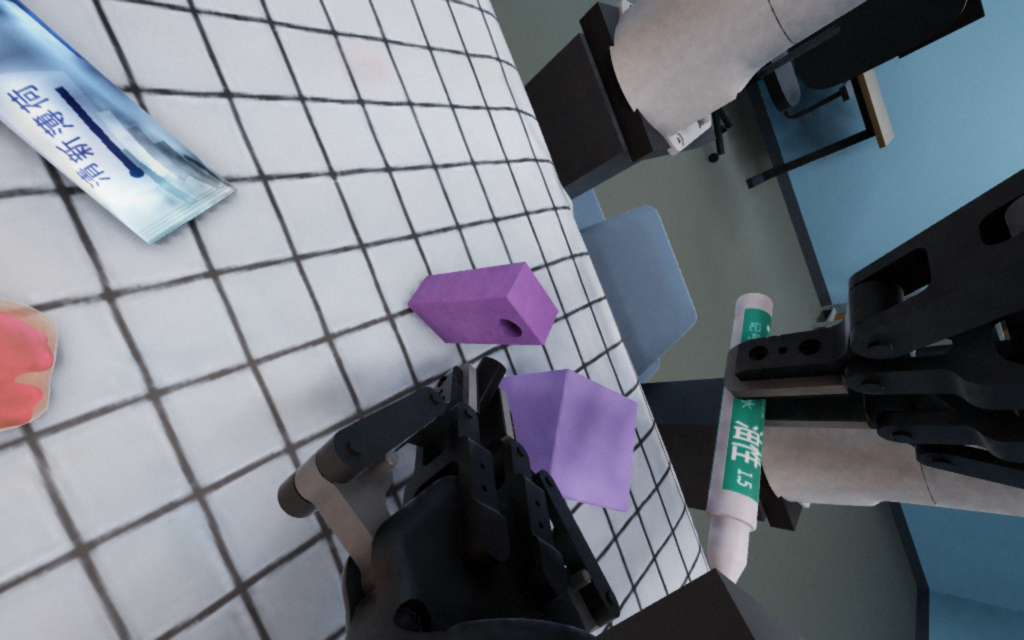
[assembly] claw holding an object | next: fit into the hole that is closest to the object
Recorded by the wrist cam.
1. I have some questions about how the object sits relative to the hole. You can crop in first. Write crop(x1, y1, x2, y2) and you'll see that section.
crop(440, 300, 560, 420)
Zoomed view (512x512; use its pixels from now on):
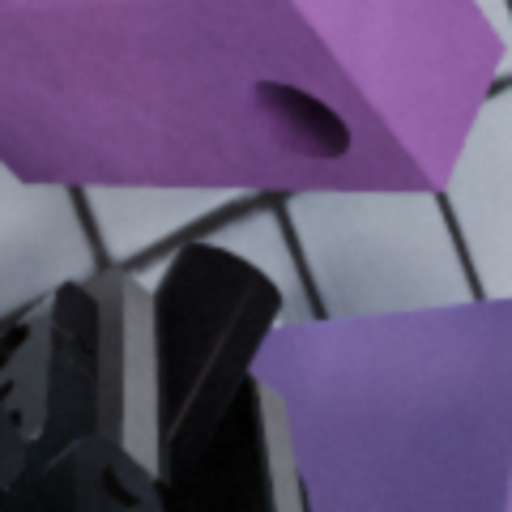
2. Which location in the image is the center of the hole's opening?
(292, 120)
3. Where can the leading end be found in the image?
(229, 276)
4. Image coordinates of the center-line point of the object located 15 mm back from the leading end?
(174, 379)
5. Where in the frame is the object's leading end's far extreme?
(218, 296)
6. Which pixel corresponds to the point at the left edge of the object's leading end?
(175, 248)
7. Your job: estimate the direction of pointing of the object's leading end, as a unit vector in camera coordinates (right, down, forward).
[0.41, -0.77, 0.49]
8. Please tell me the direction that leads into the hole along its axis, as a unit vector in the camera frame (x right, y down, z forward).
[0.39, -0.77, 0.50]
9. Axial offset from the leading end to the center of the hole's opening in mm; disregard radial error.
21.3 mm
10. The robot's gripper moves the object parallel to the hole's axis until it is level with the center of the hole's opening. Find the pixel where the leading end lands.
(296, 141)
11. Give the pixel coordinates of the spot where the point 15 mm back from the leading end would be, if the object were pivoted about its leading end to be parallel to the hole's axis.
(177, 380)
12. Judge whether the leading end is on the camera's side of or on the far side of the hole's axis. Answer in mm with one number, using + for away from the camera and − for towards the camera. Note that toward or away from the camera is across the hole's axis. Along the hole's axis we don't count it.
4.4
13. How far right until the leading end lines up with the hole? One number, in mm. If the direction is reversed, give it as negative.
-1.6
